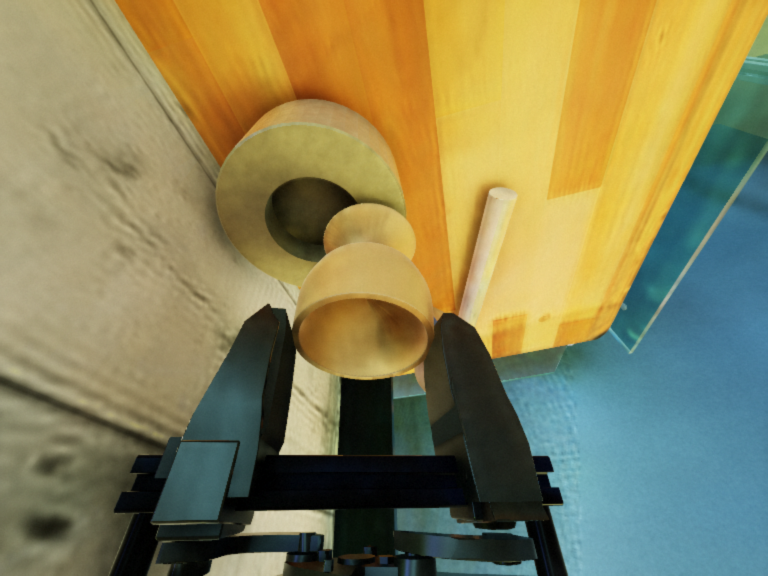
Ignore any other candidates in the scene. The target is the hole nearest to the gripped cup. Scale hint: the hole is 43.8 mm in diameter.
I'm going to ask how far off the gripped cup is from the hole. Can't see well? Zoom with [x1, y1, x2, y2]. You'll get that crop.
[210, 110, 500, 400]
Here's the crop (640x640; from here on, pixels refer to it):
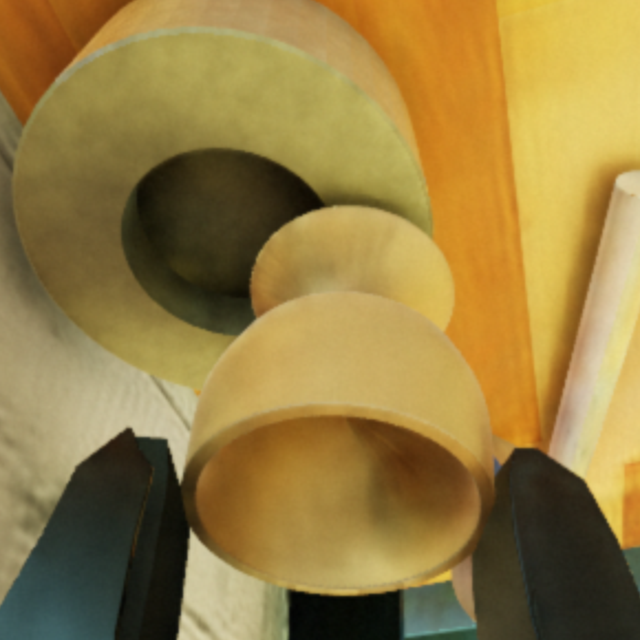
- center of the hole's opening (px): [233, 252]
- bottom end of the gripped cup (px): [353, 294]
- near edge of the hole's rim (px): [231, 148]
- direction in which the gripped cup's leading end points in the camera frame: [0.00, -0.68, 0.73]
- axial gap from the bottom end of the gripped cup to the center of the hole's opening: 2.9 mm
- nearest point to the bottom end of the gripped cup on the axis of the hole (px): [231, 260]
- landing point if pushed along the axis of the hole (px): [352, 286]
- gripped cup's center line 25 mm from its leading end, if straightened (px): [357, 372]

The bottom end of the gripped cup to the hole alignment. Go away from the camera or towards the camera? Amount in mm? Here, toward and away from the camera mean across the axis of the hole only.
5.7 mm towards

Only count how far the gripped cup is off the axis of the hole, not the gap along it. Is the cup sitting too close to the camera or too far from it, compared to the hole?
Too far

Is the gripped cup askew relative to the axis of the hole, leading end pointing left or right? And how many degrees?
4° right

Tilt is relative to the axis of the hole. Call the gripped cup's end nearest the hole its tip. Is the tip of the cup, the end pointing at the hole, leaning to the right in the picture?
Yes
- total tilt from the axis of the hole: 4°
